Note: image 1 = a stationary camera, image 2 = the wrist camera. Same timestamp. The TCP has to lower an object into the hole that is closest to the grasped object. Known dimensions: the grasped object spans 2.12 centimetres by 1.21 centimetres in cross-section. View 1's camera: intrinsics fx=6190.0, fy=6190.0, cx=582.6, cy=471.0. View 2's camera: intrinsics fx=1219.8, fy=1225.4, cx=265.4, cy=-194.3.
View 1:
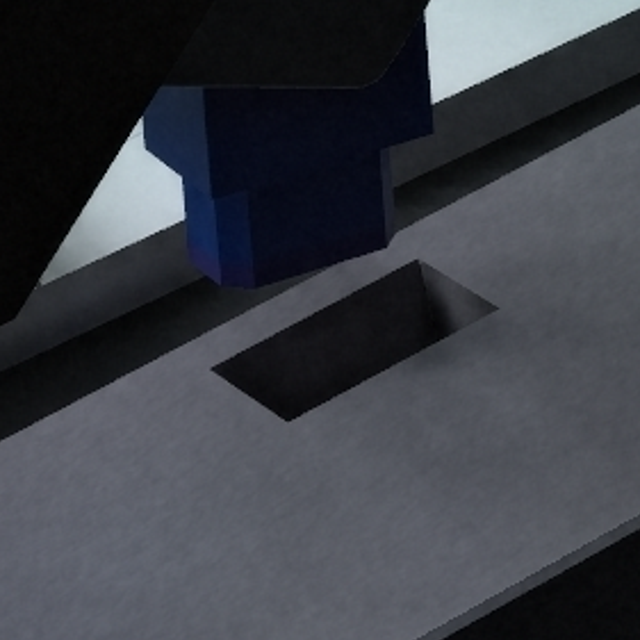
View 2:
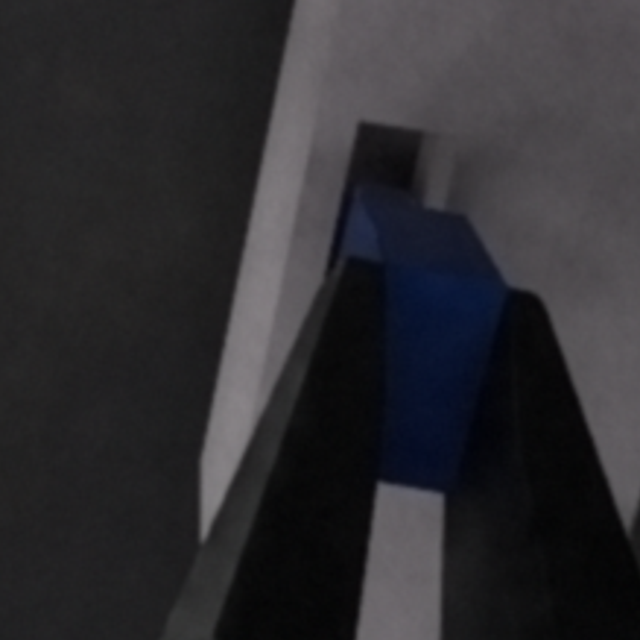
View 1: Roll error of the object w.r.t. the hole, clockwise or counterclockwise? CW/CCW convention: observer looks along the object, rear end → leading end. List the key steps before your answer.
Across its leading end, its midline runs from (210, 278) to (384, 225)
Matched to the hole, that would run from (213, 280) to (381, 223)
So it's rolled about 3° clockwise
Answer: Clockwise

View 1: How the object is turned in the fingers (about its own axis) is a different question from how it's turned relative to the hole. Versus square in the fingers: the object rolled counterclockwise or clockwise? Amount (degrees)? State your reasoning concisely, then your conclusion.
Across its leading end, its midline runs from (210, 278) to (384, 225)
Square in the fingers, that would run from (209, 277) to (385, 226)
So it's rolled about 1° counterclockwise
Answer: Counterclockwise, 1°

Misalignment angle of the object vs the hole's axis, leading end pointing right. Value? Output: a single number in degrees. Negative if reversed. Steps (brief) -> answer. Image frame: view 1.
Leading end at (298, 251)
10 mm back along its center line: (289, 144)
If it were straight, that would be at (272, 151)
The difference has a component of 18.3 px right
At about 11.98 px/mm, that's 18.3 / 11.98 = 1.5 mm
Its rear end leans asin(1.5 / 10) = 9° that way, so its leading end points left
Answer: -9

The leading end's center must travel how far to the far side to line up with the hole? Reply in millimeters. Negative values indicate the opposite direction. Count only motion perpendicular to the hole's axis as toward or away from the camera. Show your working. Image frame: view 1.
View 1: leading end at (298, 251), hole at (353, 338)
View 2: leading end at (373, 256), hole at (391, 208)
Let g be the gap along the axis, d the offset away from view 1's camera, and s the offset to the right in view 1
s ≈ -2.8 mm
In view 1 it looks 8.3 mm out along the axis: 0.86 g + 0.52 d = 8.3
In view 2 it looks 4.5 mm out along the axis: 0.54 g - 0.66 d - 0.52 s = 4.5
Solving: g = 8.3 mm, d = 2.2 mm
Answer: -2.2

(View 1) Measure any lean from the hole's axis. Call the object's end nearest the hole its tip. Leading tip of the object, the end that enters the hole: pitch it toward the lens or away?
Away

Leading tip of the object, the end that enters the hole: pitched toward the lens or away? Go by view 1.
Toward the lens

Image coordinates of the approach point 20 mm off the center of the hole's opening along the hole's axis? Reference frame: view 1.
(303, 138)

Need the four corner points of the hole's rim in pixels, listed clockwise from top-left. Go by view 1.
(208, 369), (417, 258), (500, 308), (287, 422)

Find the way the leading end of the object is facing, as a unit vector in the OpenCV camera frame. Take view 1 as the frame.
[0.05, 0.88, 0.47]

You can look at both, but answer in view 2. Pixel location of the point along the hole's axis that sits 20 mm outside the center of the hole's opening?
(419, 312)

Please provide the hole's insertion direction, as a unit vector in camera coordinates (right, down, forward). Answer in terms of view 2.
[-0.05, -0.23, 0.97]

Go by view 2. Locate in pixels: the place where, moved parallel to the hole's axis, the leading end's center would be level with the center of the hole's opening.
(364, 216)

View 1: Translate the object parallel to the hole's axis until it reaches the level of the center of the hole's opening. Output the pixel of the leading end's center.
(319, 334)

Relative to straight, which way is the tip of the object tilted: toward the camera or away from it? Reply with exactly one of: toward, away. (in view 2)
away

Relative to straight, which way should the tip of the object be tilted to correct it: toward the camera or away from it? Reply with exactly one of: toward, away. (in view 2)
toward
